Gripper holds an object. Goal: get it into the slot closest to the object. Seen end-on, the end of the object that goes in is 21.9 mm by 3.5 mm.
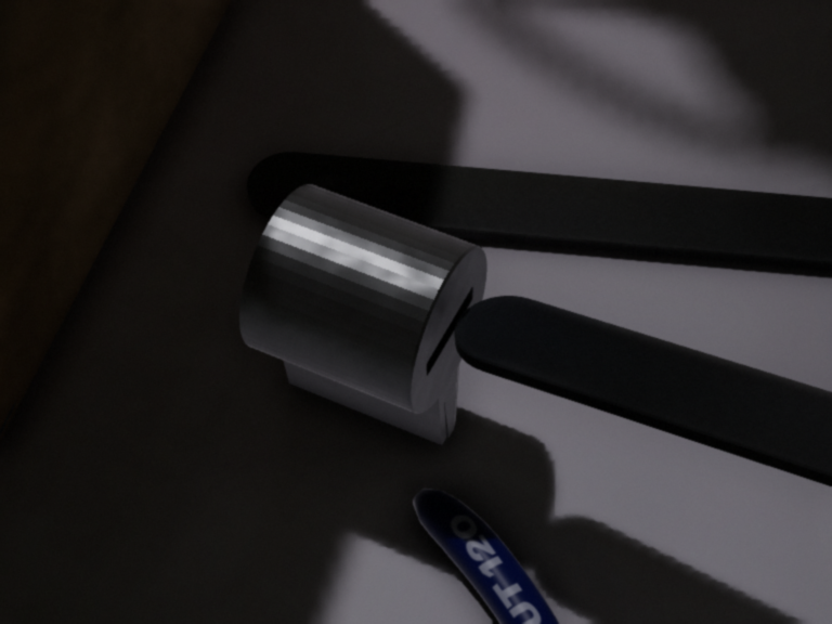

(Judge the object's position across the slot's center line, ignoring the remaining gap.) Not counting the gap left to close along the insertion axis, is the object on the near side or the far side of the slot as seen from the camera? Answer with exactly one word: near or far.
near
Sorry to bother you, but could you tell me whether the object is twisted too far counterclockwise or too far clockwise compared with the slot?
Clockwise
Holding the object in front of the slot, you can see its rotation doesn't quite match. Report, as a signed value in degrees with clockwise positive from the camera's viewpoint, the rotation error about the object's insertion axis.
+10 degrees
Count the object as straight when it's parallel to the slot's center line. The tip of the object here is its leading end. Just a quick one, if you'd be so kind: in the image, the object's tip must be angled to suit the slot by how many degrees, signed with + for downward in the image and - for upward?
-3°
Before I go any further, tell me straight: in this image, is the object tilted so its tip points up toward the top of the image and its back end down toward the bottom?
No
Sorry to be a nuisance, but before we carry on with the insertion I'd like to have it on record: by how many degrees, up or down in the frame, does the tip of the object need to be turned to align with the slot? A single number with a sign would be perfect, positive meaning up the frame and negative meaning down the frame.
+3°
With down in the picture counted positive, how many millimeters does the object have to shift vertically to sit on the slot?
3 mm
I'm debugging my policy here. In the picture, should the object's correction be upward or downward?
Downward
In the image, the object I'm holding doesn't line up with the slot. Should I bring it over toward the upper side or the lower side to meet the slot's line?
lower
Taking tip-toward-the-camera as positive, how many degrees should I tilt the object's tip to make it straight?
9 degrees
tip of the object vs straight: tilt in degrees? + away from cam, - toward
+9°
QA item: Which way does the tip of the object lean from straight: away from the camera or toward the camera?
The tip leans 9° away from the camera.
